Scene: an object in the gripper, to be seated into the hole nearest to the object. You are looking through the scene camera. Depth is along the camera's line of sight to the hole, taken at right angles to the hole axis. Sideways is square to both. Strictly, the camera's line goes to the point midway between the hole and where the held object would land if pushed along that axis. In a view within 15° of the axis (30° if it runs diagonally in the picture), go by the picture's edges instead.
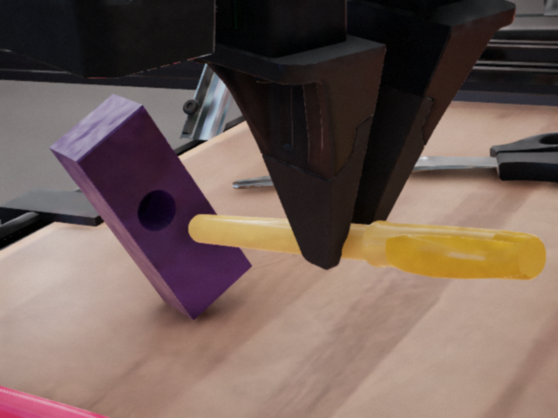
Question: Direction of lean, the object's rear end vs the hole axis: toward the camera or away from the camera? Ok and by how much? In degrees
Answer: Away, 1°

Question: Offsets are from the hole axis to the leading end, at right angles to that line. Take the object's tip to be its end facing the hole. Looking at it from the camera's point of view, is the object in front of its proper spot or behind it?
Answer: behind

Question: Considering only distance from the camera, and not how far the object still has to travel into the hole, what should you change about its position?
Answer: Move it closer to the camera
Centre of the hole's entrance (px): (156, 210)
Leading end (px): (198, 228)
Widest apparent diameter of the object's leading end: 29 px
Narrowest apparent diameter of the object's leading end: 23 px
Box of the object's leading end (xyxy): [186, 214, 209, 242]
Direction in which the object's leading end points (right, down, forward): [-0.63, -0.04, 0.78]
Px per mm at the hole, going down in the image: 3.1
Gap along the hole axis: 16.5 mm
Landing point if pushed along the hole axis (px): (173, 215)
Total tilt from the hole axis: 13°
